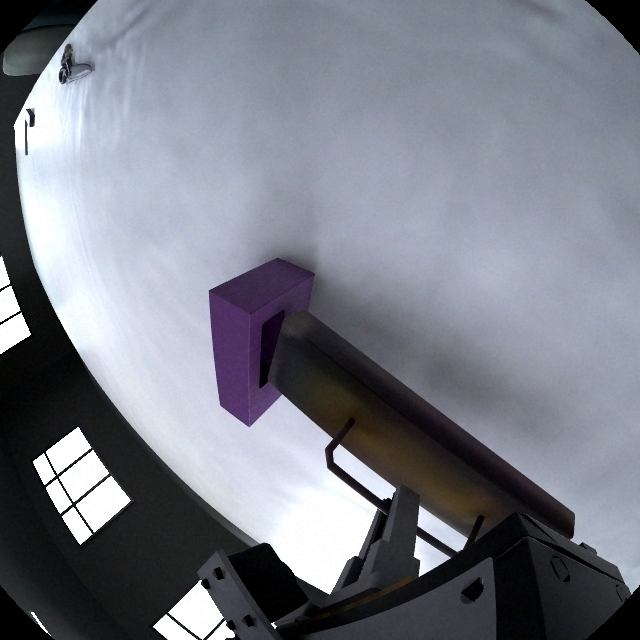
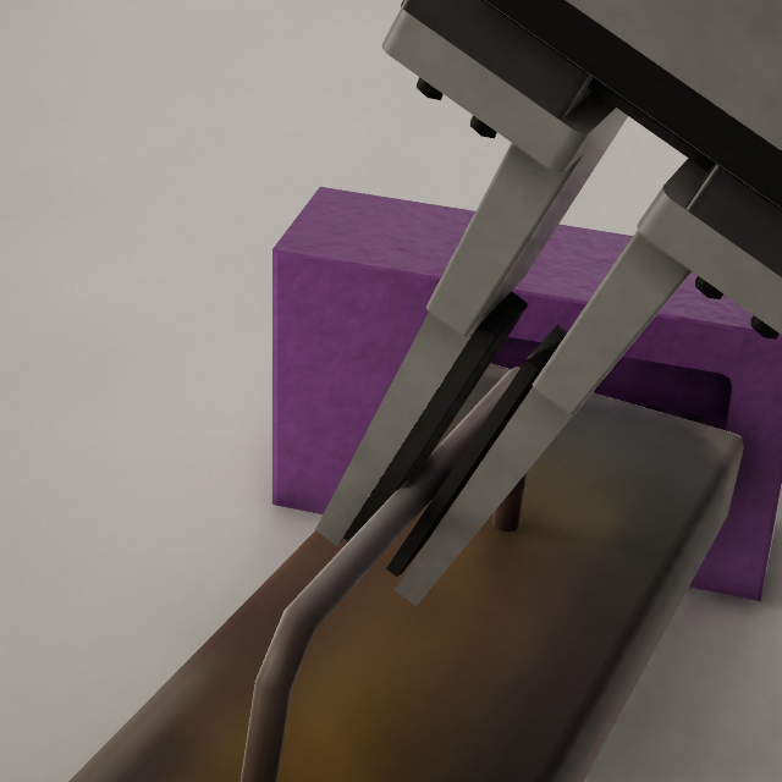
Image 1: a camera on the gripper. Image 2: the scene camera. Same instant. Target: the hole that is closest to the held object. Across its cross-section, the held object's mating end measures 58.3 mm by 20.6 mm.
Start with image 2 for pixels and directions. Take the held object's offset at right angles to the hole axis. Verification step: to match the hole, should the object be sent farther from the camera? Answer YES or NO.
NO

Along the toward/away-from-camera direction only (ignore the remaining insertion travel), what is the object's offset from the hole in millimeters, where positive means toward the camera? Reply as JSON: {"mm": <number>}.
{"mm": -3}

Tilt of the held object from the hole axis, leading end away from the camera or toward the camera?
Away

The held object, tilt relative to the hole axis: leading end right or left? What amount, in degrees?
Right, 8.0 degrees

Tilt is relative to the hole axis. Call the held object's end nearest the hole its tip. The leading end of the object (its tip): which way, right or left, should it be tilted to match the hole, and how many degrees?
Left, 8.0°

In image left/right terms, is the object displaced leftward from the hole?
No

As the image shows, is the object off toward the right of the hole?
Yes

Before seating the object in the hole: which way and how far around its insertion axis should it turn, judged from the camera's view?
counterclockwise 3.0°

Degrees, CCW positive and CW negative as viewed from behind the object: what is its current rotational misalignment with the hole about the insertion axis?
-3.0°
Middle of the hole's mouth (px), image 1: (271, 351)
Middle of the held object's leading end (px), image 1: (283, 346)
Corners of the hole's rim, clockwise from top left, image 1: (262, 324), (285, 307), (278, 372), (259, 390)
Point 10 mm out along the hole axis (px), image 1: (282, 358)
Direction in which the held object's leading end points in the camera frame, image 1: [-0.75, -0.56, 0.35]
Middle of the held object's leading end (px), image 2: (603, 437)
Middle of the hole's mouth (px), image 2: (582, 397)
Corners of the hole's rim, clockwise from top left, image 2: (446, 326), (733, 375), (719, 469), (441, 417)
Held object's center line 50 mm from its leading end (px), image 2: (527, 538)
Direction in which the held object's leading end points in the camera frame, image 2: [0.38, -0.36, 0.85]
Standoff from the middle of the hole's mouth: 6 mm
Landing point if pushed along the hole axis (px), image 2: (608, 421)
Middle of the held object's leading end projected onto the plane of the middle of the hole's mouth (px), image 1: (275, 341)
